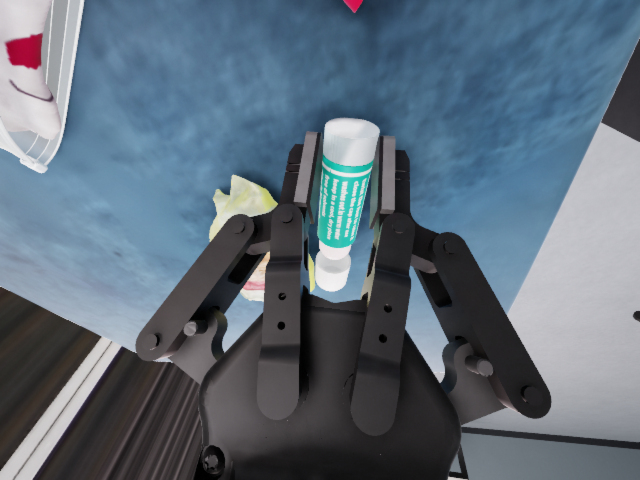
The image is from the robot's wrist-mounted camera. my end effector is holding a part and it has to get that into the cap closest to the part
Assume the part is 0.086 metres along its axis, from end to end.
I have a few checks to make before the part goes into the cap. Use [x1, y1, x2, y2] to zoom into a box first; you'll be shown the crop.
[240, 110, 410, 280]
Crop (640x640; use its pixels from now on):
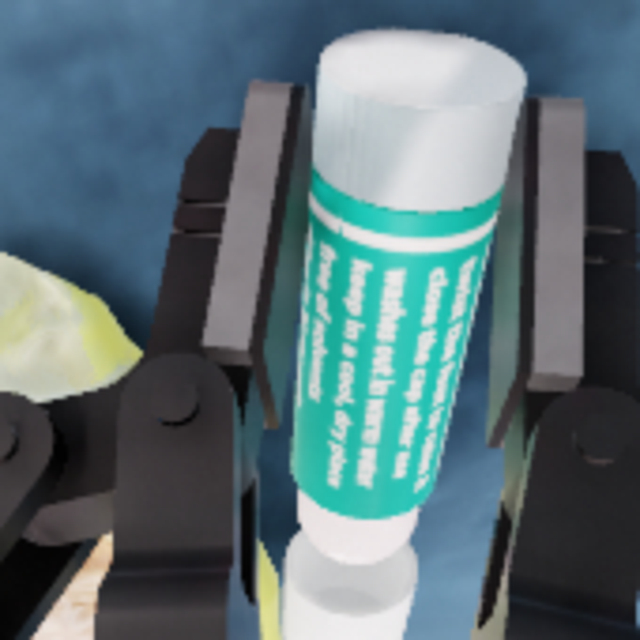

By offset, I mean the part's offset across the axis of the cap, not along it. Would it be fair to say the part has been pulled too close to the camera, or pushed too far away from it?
pushed

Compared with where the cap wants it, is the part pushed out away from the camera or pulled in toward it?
Pushed out

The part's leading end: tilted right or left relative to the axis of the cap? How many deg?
Left, 1 degree

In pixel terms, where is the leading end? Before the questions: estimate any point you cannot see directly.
(354, 527)

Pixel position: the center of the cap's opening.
(351, 562)

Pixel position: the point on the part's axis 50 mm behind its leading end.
(386, 309)

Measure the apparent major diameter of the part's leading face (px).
99 px

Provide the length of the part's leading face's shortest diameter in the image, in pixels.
73 px

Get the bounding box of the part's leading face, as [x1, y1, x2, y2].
[305, 491, 403, 565]

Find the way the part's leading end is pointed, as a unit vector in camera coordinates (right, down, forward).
[-0.06, 0.70, 0.72]

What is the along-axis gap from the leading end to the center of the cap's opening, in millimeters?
8.2 mm

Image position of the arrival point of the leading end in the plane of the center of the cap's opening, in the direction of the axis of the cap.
(351, 554)
